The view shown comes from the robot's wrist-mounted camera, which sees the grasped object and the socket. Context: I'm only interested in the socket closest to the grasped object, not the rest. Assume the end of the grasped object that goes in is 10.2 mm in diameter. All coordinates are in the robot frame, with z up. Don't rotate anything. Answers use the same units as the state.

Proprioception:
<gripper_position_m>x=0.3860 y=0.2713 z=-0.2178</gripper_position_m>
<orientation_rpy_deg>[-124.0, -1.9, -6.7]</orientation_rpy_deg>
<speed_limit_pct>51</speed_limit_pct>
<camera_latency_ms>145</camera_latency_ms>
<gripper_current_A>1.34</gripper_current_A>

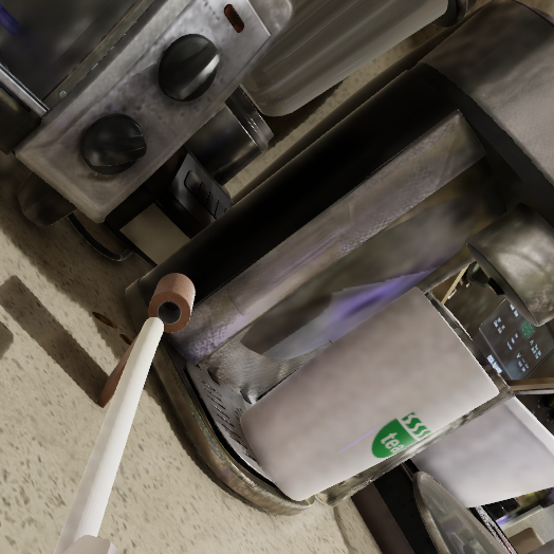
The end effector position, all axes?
x=0.3860 y=0.2713 z=-0.2178
